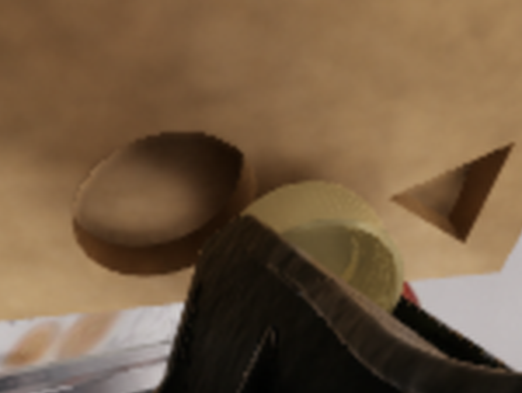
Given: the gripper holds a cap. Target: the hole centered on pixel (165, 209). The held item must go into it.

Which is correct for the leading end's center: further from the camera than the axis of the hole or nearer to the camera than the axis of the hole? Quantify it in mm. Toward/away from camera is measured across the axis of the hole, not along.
further, 17.8 mm
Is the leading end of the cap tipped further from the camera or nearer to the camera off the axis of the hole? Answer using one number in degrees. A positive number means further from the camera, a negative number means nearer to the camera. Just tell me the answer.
12
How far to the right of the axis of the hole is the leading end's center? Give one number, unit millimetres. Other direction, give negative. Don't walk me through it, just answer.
18.7
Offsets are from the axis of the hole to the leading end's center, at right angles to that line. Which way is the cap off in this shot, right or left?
It's off to the right.
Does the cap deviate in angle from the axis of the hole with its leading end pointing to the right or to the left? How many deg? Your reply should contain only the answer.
right, 2°
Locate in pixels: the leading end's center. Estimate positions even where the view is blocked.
(299, 249)
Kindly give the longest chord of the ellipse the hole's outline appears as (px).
189 px
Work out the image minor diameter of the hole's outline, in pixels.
137 px
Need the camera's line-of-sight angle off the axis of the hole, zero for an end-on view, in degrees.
44°
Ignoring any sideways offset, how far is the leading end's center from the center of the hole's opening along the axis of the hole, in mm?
4.9 mm
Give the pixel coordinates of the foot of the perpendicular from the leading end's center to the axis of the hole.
(172, 228)
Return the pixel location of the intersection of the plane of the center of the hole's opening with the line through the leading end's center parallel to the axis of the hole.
(290, 231)
